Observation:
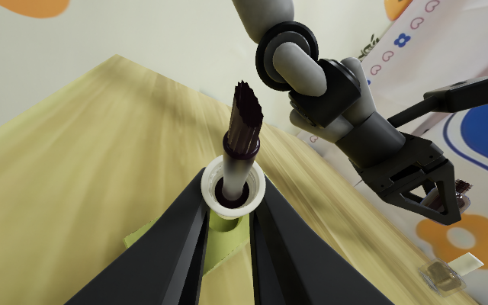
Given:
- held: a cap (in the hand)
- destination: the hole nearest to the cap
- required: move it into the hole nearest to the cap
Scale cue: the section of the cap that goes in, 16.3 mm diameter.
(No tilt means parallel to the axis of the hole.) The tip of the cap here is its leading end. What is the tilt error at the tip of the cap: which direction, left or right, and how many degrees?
Right, 3°

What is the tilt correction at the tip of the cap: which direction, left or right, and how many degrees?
Left, 3°

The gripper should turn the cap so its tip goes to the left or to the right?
So the tip goes to the left.

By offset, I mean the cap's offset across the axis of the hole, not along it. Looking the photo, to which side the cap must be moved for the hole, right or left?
Left

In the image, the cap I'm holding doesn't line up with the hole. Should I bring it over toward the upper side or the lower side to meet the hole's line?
lower

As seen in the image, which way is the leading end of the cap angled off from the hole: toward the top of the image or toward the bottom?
top

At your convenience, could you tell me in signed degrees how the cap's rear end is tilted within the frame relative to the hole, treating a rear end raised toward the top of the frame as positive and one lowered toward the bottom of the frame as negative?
-6°

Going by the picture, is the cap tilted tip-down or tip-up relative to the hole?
tip-up
